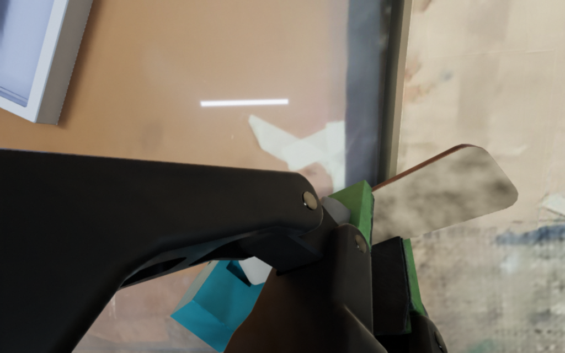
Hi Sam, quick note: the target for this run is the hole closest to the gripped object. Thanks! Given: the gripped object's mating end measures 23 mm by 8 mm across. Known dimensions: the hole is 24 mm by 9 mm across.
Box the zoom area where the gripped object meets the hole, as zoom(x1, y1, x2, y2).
zoom(200, 220, 300, 320)
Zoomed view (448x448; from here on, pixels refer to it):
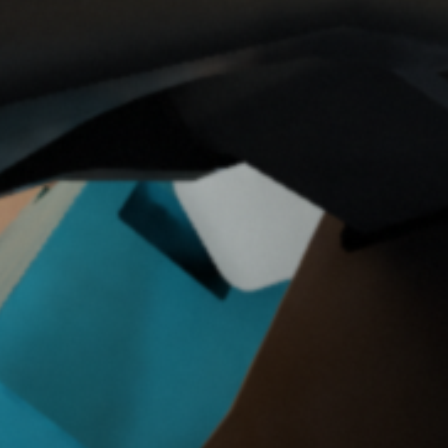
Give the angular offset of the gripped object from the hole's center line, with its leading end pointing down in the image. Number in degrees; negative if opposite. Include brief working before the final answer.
Leading end at (212, 220)
10 mm back along its center line: (248, 206)
If it were straight, that would be at (243, 199)
The difference has a component of 7.7 px down in the image
At about 6.51 px/mm, that's 7.7 / 6.51 = 1.2 mm
Its tail end leans asin(1.2 / 10) = 7° that way, so its leading end points up in the image
So: -7
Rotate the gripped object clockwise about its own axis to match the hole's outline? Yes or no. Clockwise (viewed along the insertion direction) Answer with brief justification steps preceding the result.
Across its leading end, its midline runs from (182, 167) to (243, 274)
Matched to the hole, that would run from (170, 181) to (254, 258)
So it's rolled about 19° clockwise
So: No
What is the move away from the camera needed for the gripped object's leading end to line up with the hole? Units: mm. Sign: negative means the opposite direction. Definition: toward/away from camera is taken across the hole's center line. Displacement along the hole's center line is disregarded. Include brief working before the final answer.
Leading end at (212, 220), hole at (183, 236)
Gap along the axis ≈ 9.8 mm
Pushed straight in, it lands at (184, 239)
Its miss has a component of 0.1 px away from the camera
Scale that way ≈ 5.3 px/mm
Offset = 0.1 / 5.3 = 0.0 mm
So: 0.0
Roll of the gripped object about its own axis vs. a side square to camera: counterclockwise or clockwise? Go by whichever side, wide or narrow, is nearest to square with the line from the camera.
Counterclockwise
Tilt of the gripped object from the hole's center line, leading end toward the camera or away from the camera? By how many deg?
1° toward
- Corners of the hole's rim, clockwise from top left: (143, 172), (245, 255), (224, 302), (116, 216)
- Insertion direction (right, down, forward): [-0.60, 0.59, 0.54]
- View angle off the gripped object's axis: 36°
